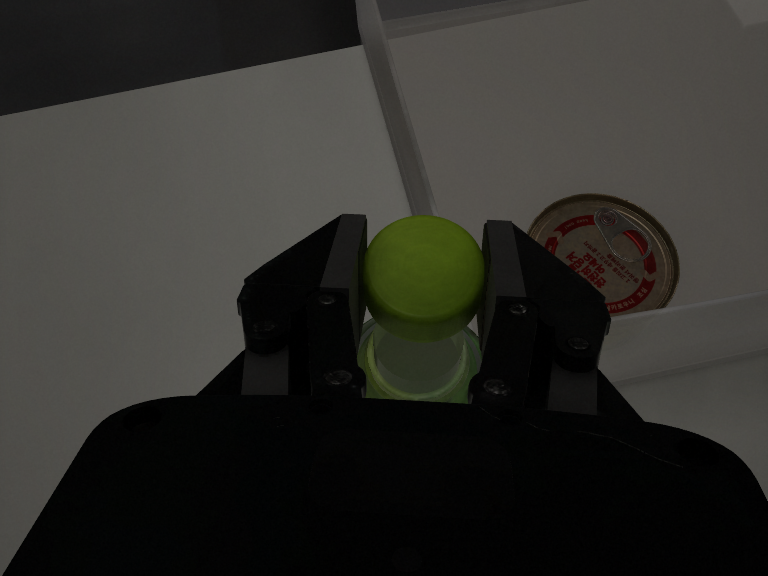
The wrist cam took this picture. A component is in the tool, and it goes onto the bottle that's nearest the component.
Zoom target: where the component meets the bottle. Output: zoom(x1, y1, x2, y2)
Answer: zoom(280, 200, 530, 450)
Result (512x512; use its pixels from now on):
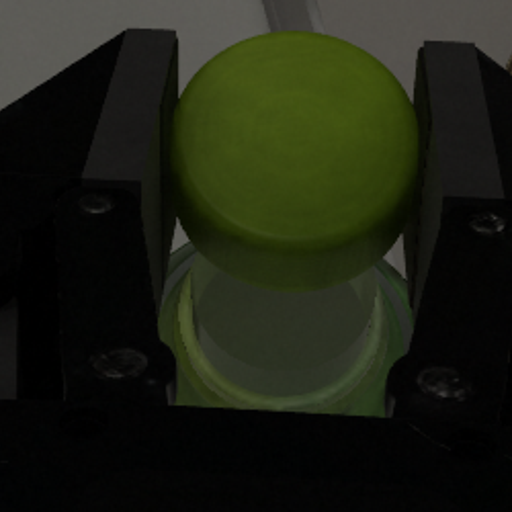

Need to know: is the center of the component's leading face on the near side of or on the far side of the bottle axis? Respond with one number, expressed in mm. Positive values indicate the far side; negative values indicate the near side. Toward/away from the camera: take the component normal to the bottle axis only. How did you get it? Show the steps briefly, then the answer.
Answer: Bottom at (292, 179), bottle at (283, 283)
Gap along the axis ≈ 25.0 mm
Pushed straight on, it lands at (285, 259)
Its miss has a component of 23.5 px to the far side
Scale that way ≈ 6.67 px/mm
Offset = 23.5 / 6.67 = 3.5 mm
So: 3.5

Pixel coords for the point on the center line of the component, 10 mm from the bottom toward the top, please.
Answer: (294, 142)

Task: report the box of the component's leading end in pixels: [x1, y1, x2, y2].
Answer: [170, 73, 414, 292]

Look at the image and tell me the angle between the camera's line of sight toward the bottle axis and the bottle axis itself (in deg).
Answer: 22°

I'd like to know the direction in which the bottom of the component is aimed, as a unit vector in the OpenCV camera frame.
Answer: [0.03, 0.43, 0.90]

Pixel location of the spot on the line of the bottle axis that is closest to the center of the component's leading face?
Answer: (289, 204)

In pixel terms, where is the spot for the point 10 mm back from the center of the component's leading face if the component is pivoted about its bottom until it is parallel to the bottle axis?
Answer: (295, 141)
